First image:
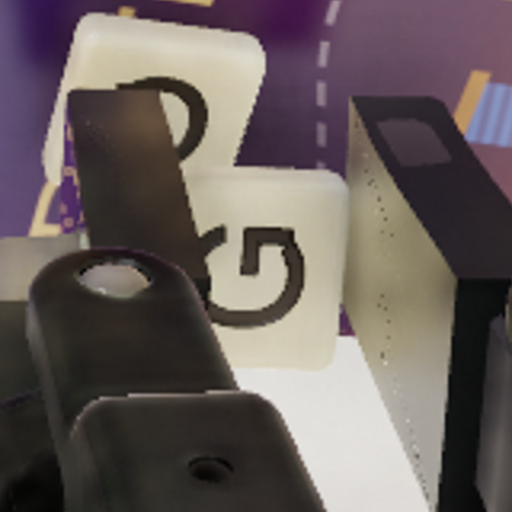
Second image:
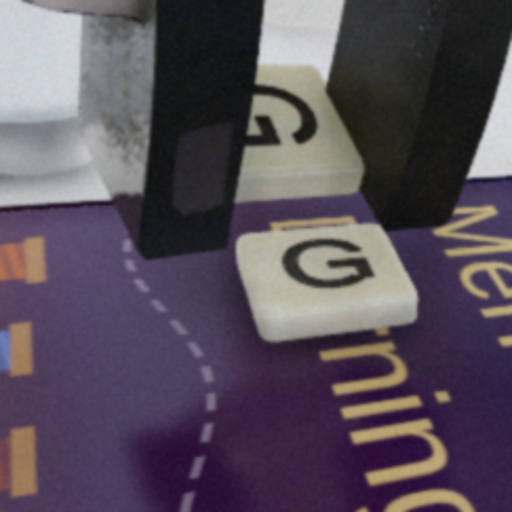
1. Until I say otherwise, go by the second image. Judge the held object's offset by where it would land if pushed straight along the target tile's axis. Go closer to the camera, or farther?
Closer.
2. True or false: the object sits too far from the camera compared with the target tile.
True
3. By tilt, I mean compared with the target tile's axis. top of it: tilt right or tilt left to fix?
left
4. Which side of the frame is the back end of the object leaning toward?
Right
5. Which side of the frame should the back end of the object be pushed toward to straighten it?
Left
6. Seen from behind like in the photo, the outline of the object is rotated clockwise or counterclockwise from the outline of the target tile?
counterclockwise
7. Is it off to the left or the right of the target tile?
left
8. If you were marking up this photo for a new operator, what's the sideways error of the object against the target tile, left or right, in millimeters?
Left, 7.5 mm
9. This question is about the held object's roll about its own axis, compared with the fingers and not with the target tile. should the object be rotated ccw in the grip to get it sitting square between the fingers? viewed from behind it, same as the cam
yes
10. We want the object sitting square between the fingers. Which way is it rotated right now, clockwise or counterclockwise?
Right now it's rotated clockwise, by 2°.
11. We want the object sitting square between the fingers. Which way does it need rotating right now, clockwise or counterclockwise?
It needs rotating counterclockwise, by 2°.
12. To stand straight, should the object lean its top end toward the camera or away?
away
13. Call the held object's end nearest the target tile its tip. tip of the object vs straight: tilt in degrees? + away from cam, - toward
+16°
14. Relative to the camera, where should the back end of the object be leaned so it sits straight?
Away from the camera
